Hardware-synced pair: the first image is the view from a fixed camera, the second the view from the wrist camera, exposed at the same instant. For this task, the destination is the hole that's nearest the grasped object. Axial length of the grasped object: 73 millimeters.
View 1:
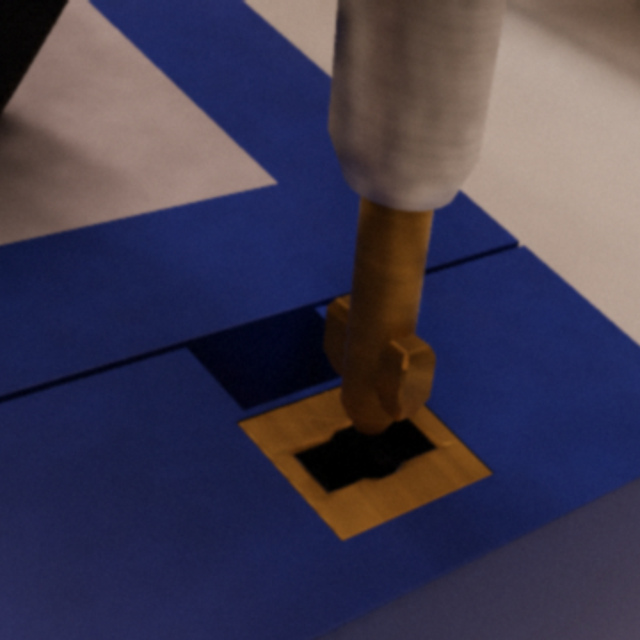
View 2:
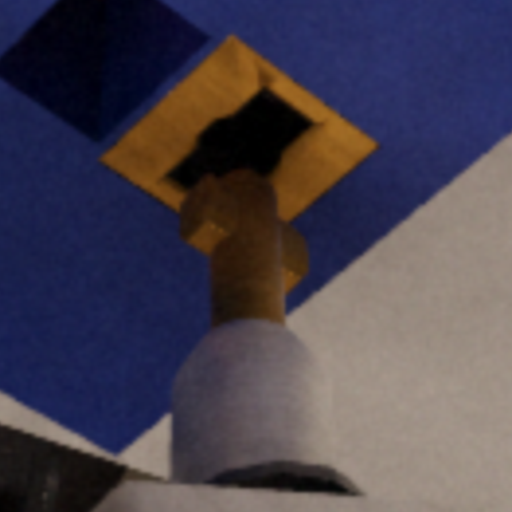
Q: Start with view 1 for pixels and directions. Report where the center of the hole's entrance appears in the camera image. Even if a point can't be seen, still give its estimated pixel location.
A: (367, 447)
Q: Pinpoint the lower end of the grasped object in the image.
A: (369, 427)
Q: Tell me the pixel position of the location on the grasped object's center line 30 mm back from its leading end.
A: (406, 127)
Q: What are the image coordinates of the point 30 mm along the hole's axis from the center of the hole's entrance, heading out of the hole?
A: (395, 176)
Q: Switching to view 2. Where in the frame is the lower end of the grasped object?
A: (241, 181)
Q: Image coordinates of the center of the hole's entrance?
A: (239, 153)
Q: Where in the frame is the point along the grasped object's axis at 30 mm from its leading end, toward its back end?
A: (251, 405)
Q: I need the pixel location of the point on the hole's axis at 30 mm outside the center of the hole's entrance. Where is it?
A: (249, 395)
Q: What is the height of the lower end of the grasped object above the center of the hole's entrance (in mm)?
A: 3.3 mm
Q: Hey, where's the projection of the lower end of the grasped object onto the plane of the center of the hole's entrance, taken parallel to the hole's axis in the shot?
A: (240, 157)
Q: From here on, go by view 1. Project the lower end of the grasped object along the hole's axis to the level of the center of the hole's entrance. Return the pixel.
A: (366, 451)
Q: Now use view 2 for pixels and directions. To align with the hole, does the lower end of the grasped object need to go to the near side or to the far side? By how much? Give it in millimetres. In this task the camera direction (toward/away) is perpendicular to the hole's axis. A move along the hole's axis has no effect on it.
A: near side, 0.5 mm
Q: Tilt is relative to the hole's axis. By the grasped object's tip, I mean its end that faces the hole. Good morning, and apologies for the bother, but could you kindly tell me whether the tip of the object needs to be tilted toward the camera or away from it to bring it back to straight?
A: Toward
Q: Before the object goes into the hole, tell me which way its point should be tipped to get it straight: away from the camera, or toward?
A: Toward
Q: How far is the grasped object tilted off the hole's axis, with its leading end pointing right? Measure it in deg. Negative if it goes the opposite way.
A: 0
